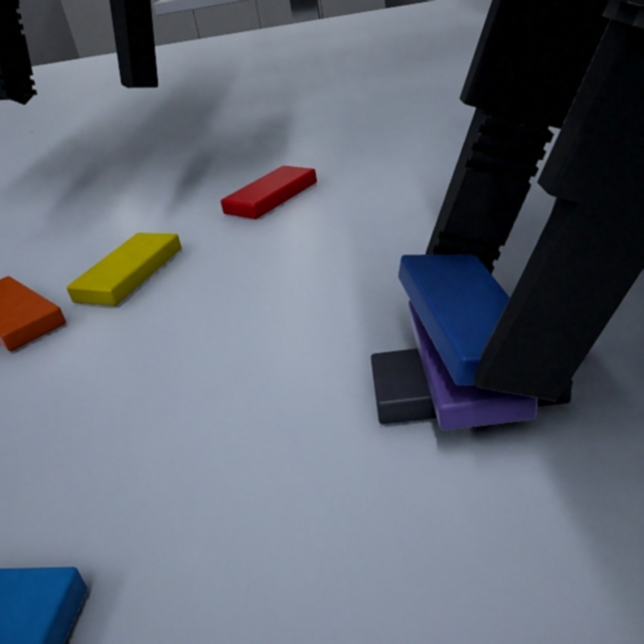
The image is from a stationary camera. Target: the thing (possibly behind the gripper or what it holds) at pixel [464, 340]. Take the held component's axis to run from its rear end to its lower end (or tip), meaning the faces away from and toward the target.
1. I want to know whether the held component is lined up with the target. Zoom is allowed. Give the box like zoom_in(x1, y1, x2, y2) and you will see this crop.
zoom_in(360, 250, 610, 500)
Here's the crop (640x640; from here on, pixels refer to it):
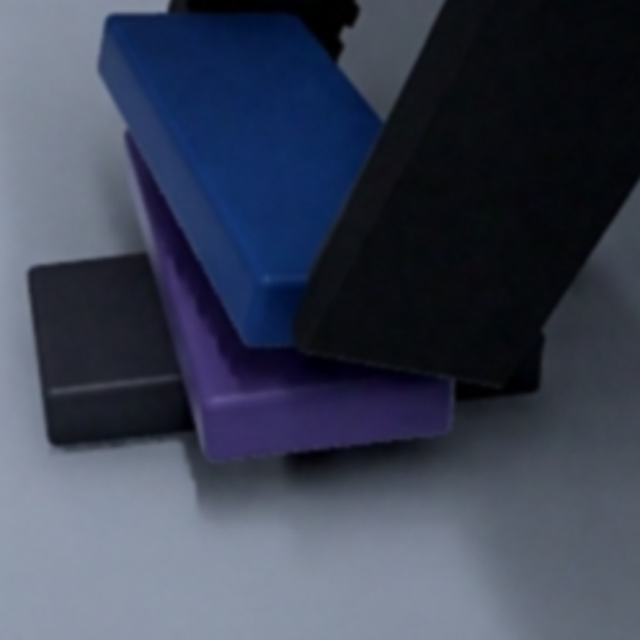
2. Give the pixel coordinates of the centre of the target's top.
[267, 231]
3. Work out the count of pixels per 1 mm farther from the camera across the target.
6.5
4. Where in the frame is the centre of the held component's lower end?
[266, 191]
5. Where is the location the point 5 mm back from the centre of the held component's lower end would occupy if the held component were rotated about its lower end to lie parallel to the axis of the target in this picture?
[265, 142]
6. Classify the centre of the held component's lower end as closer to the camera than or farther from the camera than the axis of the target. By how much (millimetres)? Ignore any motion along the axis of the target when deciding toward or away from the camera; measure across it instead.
0.0 mm
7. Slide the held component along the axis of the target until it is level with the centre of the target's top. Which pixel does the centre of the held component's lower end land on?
[267, 230]
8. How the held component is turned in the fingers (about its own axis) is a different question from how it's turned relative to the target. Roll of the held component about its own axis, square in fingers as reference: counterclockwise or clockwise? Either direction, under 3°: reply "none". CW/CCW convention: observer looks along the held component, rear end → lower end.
counterclockwise
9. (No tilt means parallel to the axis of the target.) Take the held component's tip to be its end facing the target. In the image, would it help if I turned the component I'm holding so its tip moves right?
Yes
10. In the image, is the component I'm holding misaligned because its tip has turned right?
No
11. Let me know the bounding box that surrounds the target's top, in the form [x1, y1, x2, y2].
[119, 95, 462, 406]
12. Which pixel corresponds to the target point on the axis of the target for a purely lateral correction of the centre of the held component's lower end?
[267, 191]
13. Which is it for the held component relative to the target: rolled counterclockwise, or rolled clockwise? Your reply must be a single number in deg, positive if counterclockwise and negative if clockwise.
8
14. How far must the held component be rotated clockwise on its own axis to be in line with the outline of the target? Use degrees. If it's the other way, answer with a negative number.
8
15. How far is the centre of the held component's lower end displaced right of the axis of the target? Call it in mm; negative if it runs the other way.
-0.1
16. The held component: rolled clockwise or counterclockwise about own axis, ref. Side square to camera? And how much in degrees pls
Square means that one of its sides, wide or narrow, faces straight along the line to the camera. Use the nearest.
counterclockwise, 27°
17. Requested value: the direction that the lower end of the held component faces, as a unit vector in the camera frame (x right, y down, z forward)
[-0.08, 0.84, 0.54]
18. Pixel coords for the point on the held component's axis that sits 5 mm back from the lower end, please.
[278, 142]
